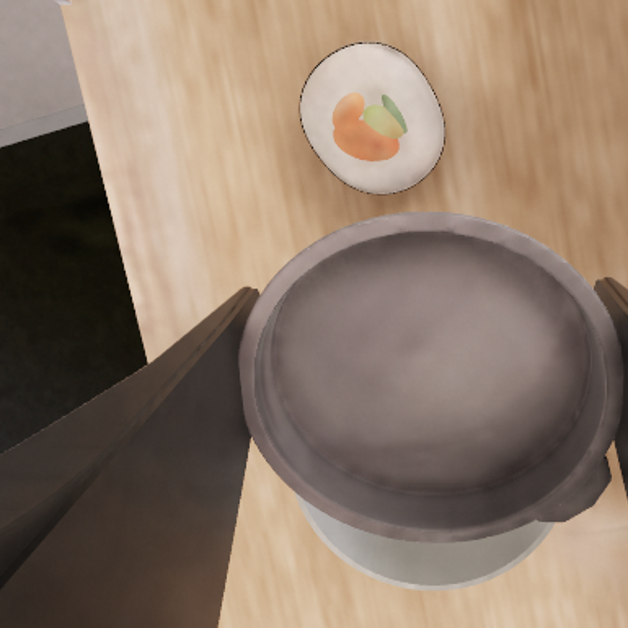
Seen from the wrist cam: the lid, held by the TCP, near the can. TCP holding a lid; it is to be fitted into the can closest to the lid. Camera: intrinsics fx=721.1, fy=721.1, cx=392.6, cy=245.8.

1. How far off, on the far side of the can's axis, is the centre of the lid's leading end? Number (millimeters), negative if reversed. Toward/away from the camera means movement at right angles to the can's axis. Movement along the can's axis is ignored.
-29

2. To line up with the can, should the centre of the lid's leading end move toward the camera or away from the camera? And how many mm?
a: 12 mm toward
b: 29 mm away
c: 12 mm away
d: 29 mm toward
b

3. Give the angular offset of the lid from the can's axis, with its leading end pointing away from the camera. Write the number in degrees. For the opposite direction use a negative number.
-15

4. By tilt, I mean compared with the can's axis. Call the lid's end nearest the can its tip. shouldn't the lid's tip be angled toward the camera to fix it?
no

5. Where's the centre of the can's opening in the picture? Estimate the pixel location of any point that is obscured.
(428, 457)

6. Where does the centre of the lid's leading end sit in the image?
(429, 362)

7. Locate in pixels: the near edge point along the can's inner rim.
(433, 323)

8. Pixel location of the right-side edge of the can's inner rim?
(567, 464)

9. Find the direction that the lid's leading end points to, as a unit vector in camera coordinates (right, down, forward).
[0.07, -0.39, 0.92]

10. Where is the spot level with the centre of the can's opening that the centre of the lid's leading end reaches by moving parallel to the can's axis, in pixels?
(430, 331)
